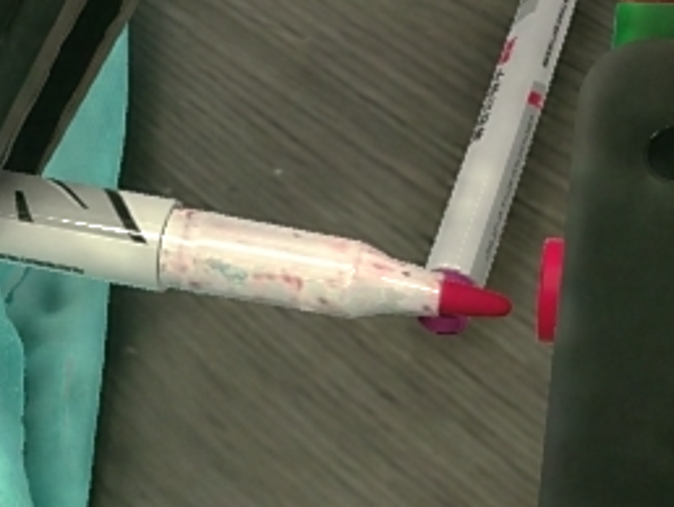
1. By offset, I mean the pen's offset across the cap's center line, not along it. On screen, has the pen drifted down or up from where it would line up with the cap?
Down
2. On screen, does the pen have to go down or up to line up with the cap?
Up
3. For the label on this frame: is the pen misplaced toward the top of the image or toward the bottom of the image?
Bottom
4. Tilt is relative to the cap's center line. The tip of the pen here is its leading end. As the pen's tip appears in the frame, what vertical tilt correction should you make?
Tip tilted up
